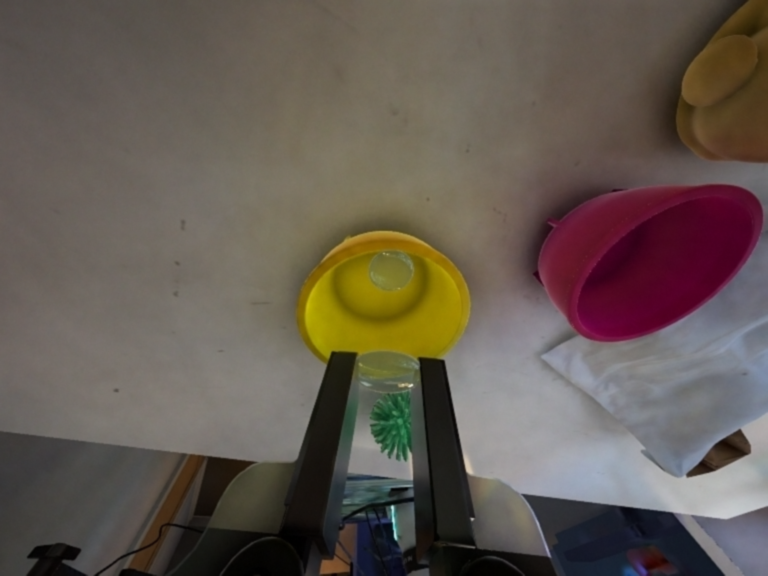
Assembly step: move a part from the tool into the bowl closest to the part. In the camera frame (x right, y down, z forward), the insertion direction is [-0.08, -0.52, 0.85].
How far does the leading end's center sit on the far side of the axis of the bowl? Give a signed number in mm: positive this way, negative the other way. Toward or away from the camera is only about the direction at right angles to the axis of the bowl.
2.1

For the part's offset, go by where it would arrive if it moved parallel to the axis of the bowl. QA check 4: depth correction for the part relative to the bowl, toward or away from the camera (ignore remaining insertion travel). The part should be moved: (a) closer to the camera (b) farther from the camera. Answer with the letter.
a

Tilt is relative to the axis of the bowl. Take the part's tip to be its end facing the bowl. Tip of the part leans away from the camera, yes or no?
No

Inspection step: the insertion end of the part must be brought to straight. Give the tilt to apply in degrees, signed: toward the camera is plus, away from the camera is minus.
-18.9°
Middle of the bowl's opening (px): [385, 322]
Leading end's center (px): [387, 361]
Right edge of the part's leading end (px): [421, 363]
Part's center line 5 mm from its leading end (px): [386, 378]
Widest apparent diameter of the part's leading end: 68 px
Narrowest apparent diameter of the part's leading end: 26 px
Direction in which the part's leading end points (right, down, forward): [0.07, -0.77, 0.63]
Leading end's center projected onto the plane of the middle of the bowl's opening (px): [383, 327]
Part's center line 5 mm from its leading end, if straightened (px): [389, 375]
